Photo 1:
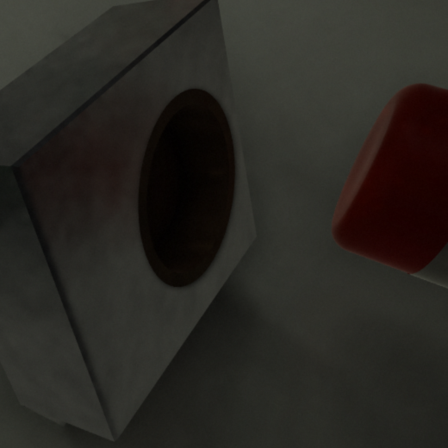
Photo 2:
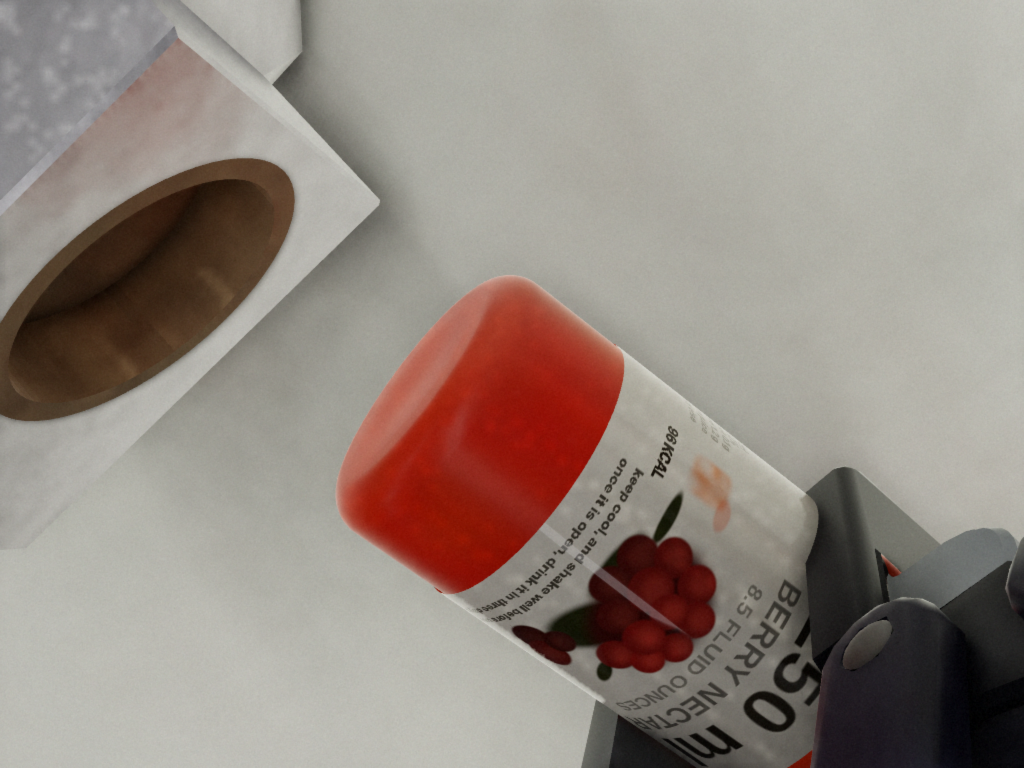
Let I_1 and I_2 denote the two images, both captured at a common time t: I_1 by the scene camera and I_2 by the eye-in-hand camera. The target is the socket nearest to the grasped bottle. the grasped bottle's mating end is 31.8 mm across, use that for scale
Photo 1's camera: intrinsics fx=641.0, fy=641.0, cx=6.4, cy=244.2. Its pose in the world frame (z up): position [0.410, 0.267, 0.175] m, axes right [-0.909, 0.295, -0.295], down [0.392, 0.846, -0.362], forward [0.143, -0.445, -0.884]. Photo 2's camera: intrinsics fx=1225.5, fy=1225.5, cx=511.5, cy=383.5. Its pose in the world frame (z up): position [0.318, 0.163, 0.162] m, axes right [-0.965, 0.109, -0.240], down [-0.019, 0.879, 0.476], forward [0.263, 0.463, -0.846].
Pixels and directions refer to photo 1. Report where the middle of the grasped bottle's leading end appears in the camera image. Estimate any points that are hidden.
[361, 163]
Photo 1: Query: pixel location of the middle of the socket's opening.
[191, 189]
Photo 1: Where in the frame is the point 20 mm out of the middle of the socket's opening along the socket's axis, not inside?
[295, 197]
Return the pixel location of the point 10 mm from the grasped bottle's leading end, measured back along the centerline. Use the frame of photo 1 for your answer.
[420, 181]
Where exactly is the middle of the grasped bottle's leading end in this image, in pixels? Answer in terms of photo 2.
[412, 383]
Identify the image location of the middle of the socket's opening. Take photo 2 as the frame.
[149, 295]
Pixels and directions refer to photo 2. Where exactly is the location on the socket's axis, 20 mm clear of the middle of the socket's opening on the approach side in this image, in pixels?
[267, 431]
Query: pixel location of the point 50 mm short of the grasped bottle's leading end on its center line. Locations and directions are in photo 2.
[763, 639]
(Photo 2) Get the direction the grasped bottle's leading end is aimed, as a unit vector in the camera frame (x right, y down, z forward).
[-0.77, -0.58, -0.25]
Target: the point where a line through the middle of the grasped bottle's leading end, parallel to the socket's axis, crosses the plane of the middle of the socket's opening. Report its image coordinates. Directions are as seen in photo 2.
[250, 203]
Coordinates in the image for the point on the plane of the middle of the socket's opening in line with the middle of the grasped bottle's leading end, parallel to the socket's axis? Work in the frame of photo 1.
[223, 158]
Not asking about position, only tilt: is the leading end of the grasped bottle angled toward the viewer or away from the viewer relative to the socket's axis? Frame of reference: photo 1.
Toward
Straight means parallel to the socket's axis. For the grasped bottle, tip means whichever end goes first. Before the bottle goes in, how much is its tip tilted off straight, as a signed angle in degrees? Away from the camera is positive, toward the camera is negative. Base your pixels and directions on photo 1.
-22°
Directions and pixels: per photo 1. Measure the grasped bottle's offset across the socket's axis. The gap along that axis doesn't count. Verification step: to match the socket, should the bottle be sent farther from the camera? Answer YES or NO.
NO
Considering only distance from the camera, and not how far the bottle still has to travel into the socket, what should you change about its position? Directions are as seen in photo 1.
Move it closer to the camera
